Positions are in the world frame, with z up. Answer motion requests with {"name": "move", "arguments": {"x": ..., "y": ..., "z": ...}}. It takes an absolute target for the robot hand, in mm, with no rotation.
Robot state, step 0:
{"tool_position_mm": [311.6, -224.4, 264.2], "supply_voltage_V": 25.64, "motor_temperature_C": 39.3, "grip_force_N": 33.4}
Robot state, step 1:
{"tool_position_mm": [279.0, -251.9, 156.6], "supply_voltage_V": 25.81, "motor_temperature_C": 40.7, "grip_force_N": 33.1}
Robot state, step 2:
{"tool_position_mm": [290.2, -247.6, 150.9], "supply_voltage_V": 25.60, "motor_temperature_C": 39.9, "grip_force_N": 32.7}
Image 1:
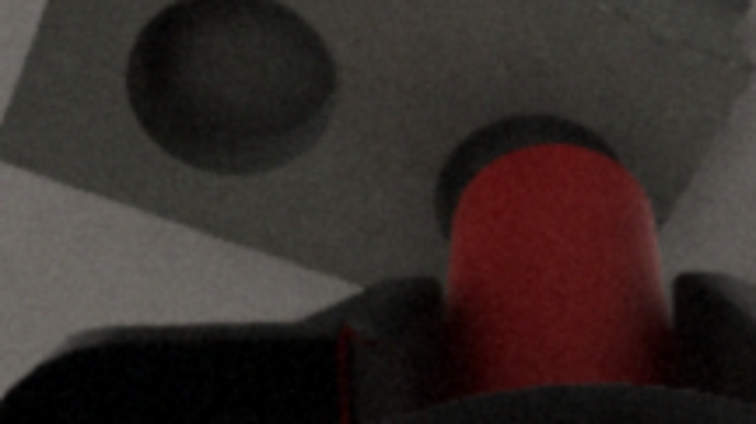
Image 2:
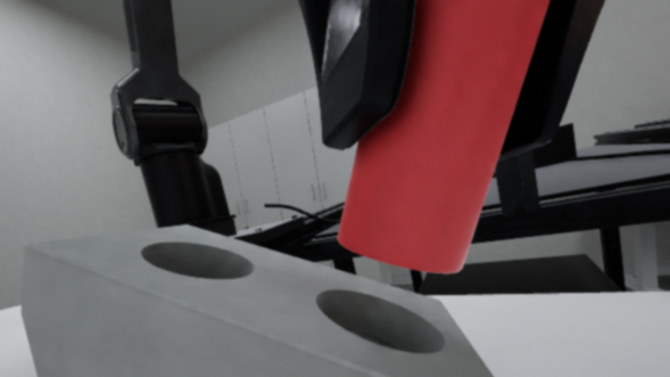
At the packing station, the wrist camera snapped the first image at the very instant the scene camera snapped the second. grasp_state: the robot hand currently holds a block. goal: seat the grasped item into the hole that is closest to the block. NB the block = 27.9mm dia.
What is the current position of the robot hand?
[290.2, -247.6, 150.9]
